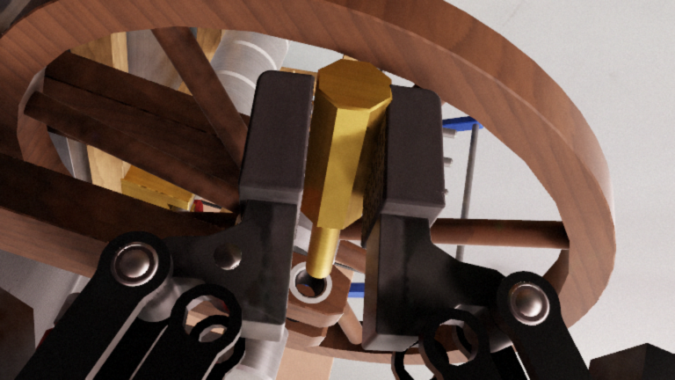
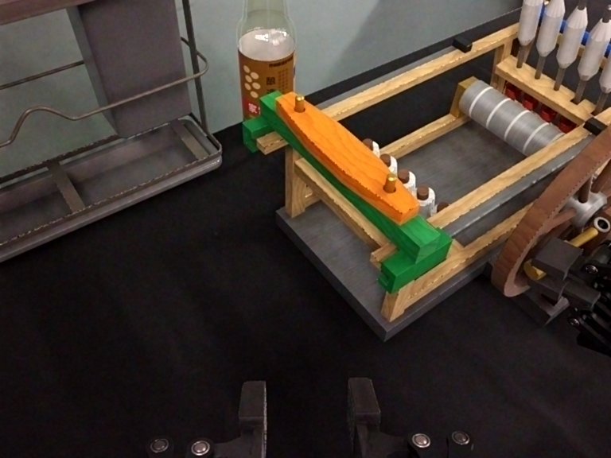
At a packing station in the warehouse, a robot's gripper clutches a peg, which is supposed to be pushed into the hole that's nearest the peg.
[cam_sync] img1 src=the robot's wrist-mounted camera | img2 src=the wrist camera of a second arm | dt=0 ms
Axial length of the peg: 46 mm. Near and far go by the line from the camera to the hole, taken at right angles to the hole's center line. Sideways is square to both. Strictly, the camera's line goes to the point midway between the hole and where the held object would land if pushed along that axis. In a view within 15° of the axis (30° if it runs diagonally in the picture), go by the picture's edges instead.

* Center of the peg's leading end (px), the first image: (318, 269)
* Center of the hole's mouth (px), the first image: (310, 282)
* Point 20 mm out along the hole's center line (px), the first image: (332, 237)
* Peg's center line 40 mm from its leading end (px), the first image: (348, 116)
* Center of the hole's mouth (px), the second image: (602, 224)
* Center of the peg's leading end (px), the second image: (595, 230)
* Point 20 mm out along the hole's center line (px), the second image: (580, 241)
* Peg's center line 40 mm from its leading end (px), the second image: (539, 266)
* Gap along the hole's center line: 7 mm
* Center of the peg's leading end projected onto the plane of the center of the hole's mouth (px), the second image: (602, 224)
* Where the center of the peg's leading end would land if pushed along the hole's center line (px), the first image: (310, 284)

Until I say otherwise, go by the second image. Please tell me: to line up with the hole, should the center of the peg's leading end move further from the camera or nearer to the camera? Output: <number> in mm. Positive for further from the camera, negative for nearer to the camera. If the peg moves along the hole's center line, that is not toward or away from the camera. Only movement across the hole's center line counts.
0

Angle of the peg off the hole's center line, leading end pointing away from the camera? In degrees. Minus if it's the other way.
-8

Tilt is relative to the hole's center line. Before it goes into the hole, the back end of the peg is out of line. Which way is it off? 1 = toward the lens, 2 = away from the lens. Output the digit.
2

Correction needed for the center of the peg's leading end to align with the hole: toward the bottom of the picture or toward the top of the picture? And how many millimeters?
0 mm

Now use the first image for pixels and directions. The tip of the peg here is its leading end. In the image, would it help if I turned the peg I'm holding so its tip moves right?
No

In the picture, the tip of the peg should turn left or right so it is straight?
left

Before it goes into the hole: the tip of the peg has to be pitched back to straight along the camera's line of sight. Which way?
Away from the lens
